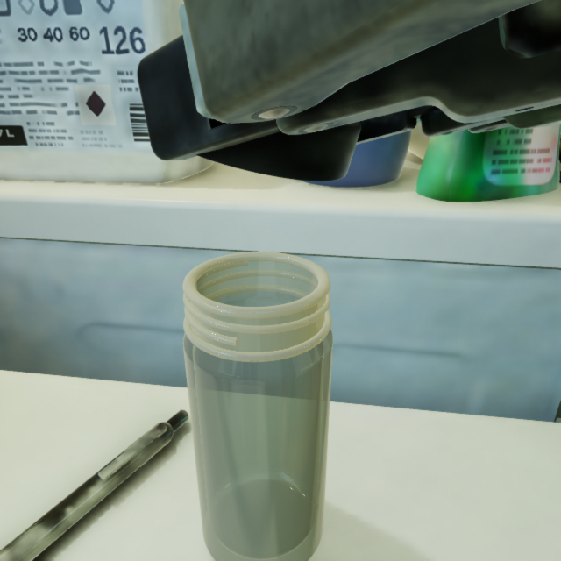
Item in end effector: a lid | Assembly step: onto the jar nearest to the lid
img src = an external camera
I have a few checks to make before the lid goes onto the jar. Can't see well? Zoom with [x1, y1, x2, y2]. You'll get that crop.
[130, 50, 440, 360]
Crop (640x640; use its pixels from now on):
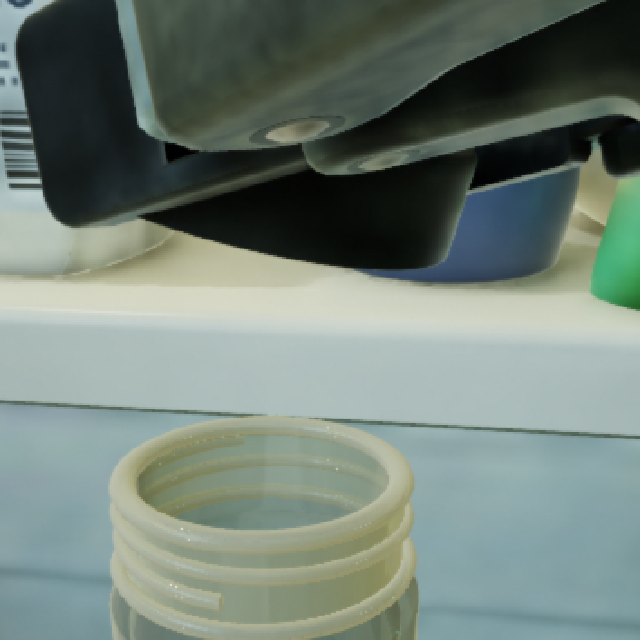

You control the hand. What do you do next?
Swing the lid's top 14° left and 3° farther from the camera, pivoting on its lower end. Then slide it straight on.

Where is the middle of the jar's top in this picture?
[262, 466]

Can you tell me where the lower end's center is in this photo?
[255, 202]

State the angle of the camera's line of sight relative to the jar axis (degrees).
66

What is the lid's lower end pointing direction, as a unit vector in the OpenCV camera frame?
[-0.24, 0.87, 0.44]

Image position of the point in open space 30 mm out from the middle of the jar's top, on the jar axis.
[256, 257]

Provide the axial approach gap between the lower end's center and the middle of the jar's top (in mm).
37.0

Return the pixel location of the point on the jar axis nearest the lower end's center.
[254, 202]

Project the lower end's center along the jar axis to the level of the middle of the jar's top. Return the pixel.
[263, 465]

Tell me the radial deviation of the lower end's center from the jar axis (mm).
0.1

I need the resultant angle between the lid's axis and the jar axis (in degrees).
15
